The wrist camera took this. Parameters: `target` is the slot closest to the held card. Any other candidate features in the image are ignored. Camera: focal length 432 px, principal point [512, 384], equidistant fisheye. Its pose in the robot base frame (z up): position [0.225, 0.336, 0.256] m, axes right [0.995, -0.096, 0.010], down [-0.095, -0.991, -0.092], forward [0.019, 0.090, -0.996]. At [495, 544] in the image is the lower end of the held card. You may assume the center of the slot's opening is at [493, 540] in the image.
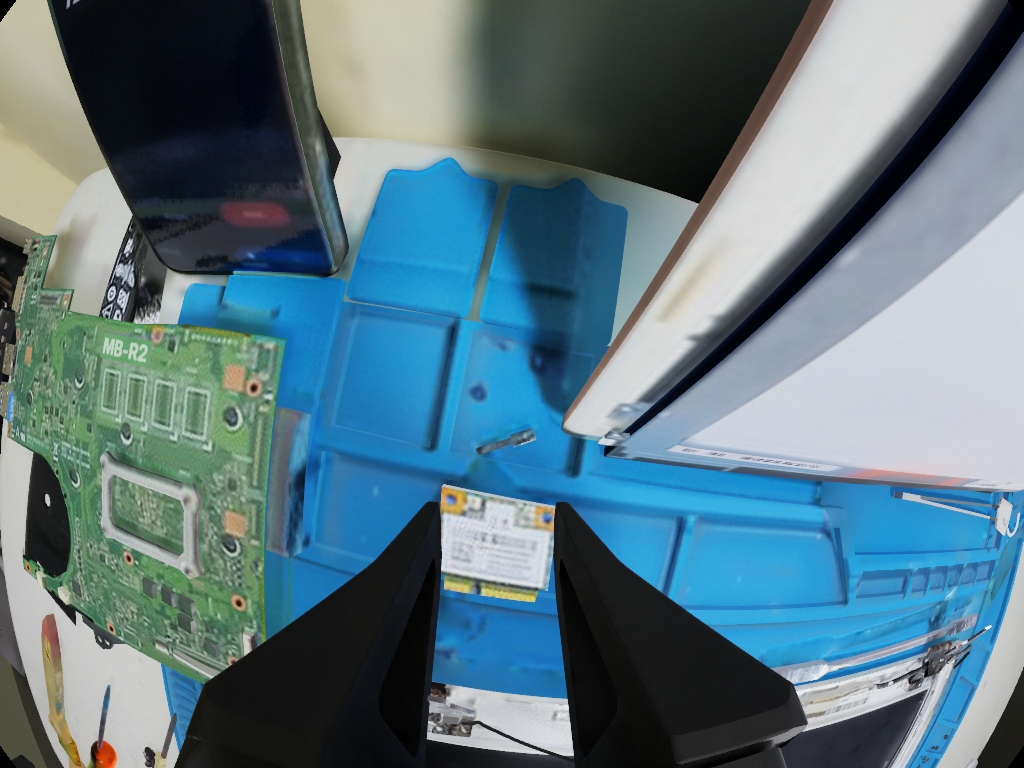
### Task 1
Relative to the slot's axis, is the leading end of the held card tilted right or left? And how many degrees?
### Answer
1° left
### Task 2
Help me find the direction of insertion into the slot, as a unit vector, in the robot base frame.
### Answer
[0.00, 0.00, -1.00]
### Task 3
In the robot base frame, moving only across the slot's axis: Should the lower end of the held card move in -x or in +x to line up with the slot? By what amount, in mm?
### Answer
0.5 mm -x
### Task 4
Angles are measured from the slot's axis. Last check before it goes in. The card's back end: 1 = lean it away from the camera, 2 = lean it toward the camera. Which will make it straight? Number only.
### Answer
2
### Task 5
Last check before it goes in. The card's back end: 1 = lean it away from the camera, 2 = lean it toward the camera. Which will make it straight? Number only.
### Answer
2
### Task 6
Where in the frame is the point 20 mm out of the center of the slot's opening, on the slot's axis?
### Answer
[491, 562]
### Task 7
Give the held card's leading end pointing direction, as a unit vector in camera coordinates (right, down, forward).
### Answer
[-0.02, 0.04, 1.00]
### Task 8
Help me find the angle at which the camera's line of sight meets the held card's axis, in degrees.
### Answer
19
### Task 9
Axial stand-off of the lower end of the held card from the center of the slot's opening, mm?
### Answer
4.9 mm
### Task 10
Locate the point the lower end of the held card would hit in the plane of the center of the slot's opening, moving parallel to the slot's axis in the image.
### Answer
[495, 539]
